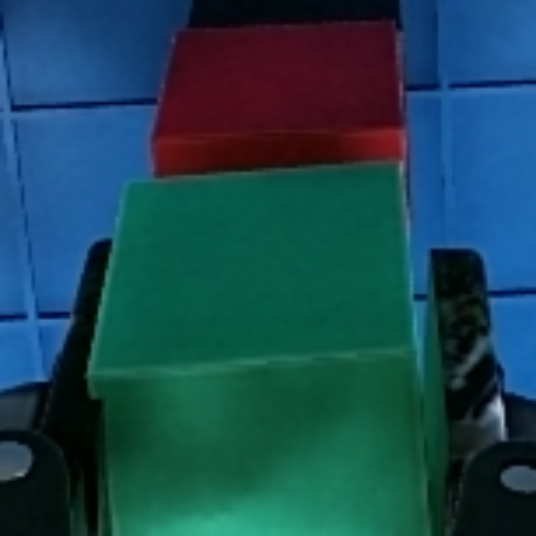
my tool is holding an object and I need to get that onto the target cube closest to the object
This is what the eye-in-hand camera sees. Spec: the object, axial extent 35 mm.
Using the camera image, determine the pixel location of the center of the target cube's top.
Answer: (284, 246)
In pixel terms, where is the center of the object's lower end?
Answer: (275, 283)
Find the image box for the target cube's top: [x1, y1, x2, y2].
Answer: [147, 126, 415, 360]
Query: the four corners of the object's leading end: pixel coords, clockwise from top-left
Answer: (123, 179), (401, 157), (419, 382), (157, 402)
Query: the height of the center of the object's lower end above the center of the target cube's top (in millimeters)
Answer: 15 mm
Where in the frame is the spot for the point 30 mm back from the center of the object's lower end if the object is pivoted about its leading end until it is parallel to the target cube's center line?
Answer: (265, 443)
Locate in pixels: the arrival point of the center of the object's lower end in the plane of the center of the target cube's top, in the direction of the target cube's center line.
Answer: (279, 218)
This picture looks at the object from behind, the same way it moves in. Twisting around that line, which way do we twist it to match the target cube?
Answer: Clockwise.
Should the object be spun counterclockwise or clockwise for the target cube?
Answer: Clockwise
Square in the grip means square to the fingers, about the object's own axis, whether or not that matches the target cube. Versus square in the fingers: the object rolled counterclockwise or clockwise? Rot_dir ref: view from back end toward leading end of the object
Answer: Counterclockwise
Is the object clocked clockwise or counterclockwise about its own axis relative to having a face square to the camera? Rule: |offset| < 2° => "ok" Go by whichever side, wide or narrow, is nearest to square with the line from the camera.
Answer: Counterclockwise
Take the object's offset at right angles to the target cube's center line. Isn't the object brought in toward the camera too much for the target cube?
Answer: Yes
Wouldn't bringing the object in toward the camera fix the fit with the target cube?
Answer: No
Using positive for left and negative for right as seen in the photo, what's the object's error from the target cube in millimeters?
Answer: +1 mm
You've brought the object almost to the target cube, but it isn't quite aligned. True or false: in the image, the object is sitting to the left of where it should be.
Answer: True
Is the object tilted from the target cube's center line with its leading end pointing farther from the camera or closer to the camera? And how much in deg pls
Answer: Closer, 4°
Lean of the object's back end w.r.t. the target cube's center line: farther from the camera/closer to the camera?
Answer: Farther
